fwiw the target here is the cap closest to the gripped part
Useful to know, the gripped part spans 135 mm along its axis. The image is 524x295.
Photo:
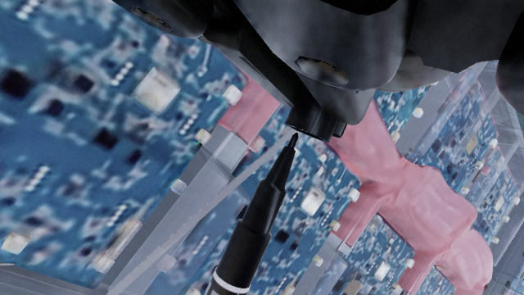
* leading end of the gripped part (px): (297, 132)
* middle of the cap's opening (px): (306, 133)
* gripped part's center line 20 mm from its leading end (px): (265, 204)
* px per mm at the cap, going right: 4.5
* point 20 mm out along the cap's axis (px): (271, 213)
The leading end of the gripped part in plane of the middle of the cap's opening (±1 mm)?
yes
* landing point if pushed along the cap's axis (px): (297, 132)
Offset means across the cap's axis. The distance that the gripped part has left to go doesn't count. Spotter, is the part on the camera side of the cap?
No
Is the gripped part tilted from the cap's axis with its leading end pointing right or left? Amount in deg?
0.5° right
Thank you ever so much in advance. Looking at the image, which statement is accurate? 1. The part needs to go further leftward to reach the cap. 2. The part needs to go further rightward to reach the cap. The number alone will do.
2
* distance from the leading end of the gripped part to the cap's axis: 8.5 mm
